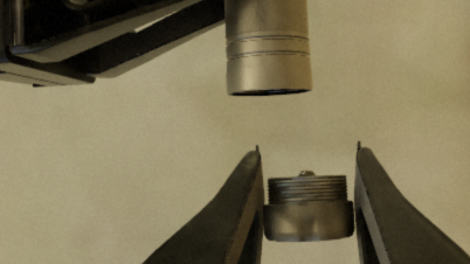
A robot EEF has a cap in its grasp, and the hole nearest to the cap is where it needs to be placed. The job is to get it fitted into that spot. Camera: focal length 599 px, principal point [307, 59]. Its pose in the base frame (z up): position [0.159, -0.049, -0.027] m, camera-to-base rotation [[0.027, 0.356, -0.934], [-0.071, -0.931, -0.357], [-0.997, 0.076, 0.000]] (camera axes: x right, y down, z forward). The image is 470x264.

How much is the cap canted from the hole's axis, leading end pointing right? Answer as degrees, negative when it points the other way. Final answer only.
1
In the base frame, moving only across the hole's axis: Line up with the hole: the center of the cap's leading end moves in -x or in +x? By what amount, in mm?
Hard to tell from this view: probably between 8.0 mm -x and 10.0 mm +x. A closer look or another angle would help.
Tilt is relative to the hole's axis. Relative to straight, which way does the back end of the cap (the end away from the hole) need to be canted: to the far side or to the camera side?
Far side
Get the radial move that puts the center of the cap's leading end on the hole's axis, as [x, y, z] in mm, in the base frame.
[-2.9, -1.3, 10.0]
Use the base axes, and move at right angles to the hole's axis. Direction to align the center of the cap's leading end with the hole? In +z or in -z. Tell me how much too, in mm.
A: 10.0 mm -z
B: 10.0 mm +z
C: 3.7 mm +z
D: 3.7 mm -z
B
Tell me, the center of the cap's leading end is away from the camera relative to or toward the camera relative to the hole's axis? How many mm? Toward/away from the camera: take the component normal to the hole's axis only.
Unclear from this view: somewhere between 12.0 mm toward and 8.0 mm away. A closer look or another angle would help.
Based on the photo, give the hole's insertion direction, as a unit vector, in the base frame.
[-0.47, 0.88, -0.02]
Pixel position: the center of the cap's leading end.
[306, 170]
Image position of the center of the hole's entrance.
[270, 92]
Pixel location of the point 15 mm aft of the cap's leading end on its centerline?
[309, 222]
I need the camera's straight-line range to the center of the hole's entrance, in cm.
18.5 cm
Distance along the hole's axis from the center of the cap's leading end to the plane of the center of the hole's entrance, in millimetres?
23.9 mm
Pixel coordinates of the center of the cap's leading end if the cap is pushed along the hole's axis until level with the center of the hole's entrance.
[302, 90]
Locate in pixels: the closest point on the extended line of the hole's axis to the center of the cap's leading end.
[274, 171]
